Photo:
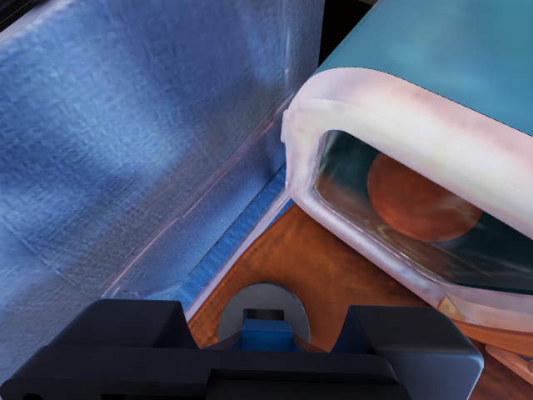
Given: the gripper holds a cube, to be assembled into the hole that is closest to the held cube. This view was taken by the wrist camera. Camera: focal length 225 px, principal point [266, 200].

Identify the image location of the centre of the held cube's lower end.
[266, 344]
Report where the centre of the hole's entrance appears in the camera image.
[263, 332]
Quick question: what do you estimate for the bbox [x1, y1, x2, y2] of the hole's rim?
[241, 308, 284, 358]
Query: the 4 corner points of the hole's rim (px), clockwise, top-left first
[243, 308], [283, 309], [284, 358], [241, 356]
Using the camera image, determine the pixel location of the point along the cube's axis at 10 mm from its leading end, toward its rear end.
[265, 349]
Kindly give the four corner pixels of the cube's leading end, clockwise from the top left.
[246, 318], [288, 320], [287, 371], [242, 369]
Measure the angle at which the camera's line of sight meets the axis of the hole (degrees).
15.8
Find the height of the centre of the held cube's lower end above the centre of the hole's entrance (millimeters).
7.8
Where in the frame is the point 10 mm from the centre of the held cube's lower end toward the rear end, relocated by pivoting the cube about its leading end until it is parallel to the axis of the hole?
[264, 349]
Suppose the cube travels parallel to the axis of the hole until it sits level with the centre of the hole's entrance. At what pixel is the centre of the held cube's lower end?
[267, 340]
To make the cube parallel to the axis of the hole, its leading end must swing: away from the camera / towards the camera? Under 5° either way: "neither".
neither
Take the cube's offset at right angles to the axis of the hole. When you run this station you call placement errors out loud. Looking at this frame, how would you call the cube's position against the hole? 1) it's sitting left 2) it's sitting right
2
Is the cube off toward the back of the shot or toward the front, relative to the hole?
Toward the back
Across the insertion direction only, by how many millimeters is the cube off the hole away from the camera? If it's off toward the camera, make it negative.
+3.6 mm
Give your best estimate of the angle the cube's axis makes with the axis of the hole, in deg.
4.6
